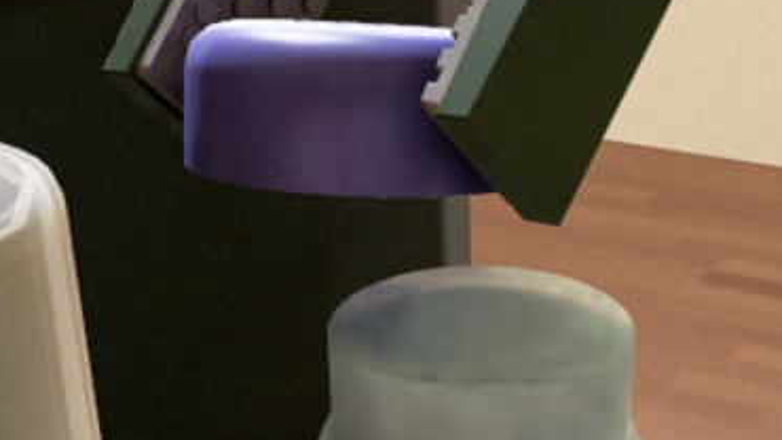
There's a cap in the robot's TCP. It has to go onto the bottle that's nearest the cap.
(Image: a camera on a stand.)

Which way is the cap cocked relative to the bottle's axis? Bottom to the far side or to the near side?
near side
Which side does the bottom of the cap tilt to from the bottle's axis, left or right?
left
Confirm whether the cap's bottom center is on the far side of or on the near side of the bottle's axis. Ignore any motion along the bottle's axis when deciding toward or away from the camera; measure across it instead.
far side
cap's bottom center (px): [359, 171]
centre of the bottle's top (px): [481, 325]
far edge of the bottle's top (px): [475, 264]
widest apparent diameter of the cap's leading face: 347 px
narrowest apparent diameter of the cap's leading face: 46 px
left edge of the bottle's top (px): [326, 328]
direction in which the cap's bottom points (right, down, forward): [-0.05, 0.97, 0.25]
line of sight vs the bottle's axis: 64.5 degrees
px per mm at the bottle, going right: 8.1
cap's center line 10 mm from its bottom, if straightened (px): [356, 91]
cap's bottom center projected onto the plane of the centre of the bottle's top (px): [364, 298]
